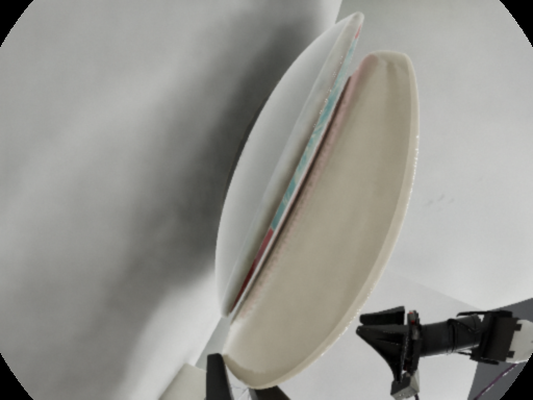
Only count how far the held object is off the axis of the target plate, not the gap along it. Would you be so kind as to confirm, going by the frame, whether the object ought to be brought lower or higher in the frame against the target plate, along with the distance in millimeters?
Higher, 23.5 mm
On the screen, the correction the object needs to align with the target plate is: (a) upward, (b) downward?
(a) upward
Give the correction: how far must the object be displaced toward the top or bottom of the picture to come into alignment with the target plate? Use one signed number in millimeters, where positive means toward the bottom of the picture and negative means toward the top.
-23.5 mm
